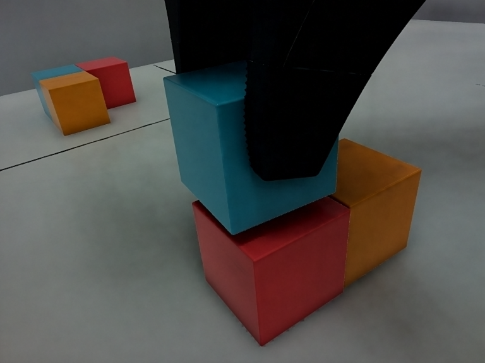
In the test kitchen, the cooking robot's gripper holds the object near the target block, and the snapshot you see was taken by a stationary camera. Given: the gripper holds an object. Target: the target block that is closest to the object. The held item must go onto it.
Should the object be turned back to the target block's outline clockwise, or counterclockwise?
counterclockwise
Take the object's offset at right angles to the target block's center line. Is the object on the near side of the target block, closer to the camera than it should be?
No
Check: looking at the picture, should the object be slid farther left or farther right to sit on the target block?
Farther right
